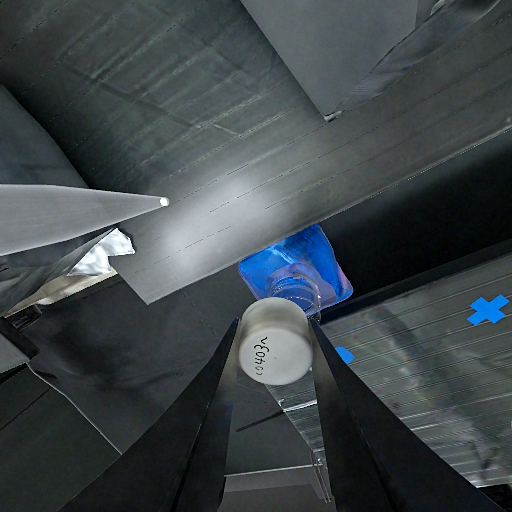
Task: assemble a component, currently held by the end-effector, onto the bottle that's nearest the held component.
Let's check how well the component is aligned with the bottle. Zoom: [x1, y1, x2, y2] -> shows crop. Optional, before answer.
[220, 260, 370, 410]
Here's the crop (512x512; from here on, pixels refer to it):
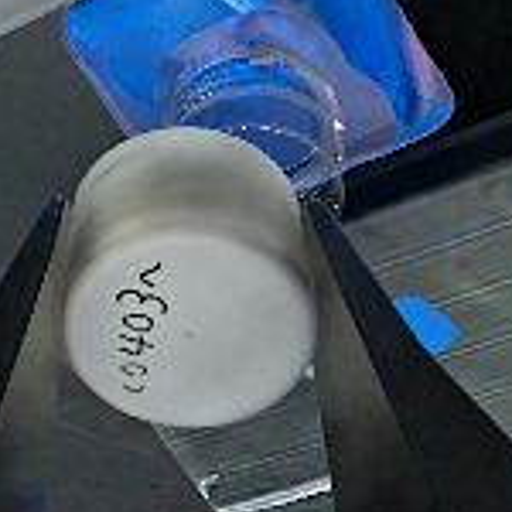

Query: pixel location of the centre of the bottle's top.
(250, 202)

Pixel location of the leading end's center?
(185, 226)

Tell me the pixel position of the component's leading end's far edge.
(187, 316)

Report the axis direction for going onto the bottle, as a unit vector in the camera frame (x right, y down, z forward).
[0.11, -0.38, 0.92]

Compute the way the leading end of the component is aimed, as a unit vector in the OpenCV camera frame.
[0.05, -0.35, 0.94]

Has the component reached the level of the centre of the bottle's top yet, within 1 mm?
no

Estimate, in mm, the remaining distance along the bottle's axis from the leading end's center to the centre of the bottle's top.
6.9 mm

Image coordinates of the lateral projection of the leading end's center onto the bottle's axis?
(252, 226)

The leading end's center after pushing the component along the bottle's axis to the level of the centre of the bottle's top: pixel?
(186, 201)

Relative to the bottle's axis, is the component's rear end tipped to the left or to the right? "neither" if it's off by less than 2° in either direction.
right

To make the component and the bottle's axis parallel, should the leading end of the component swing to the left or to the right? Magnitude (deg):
right, 3.4°

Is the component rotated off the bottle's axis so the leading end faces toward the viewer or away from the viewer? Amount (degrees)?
away, 1.7°

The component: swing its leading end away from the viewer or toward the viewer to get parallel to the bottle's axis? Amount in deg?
toward, 1.7°
